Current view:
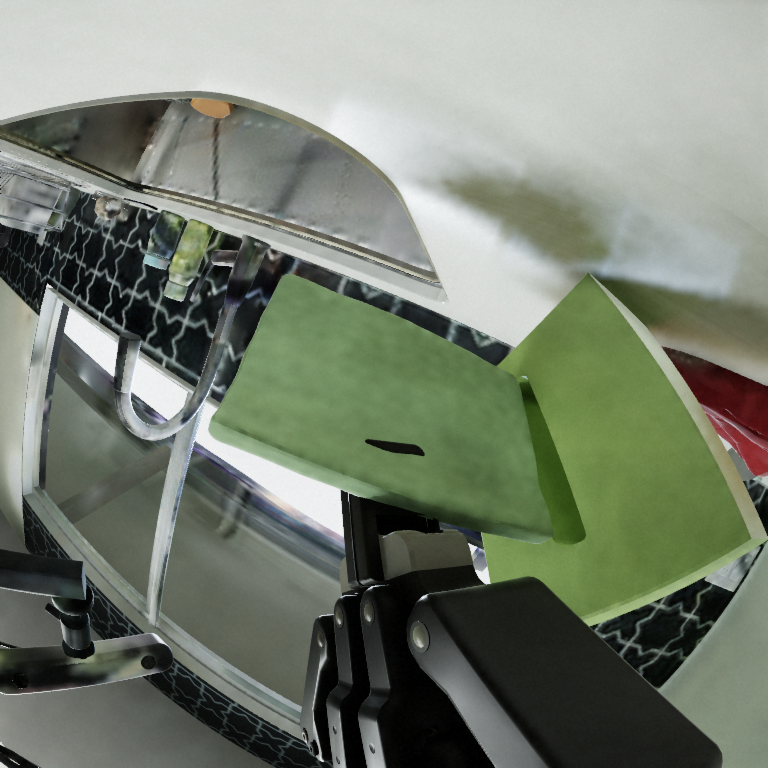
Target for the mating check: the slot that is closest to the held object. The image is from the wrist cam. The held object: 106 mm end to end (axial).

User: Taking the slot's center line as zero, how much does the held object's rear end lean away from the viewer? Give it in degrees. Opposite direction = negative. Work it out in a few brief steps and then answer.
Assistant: If it were straight, the held object would be seen about 43° from end-on
It's seen about 51° from end-on
Its rear end leans 51 - 43 = 8° away from the viewer, so its leading end points toward the viewer
Answer: 8
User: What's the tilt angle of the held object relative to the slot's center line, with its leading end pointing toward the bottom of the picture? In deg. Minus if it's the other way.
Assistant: 2
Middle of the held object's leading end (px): [528, 453]
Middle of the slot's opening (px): [538, 454]
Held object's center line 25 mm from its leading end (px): [476, 432]
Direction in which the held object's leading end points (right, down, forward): [0.89, 0.37, 0.26]
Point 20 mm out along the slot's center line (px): [503, 443]
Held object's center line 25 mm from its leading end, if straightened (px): [480, 437]
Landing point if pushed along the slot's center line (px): [539, 456]
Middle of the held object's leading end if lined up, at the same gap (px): [527, 451]
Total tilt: 8°
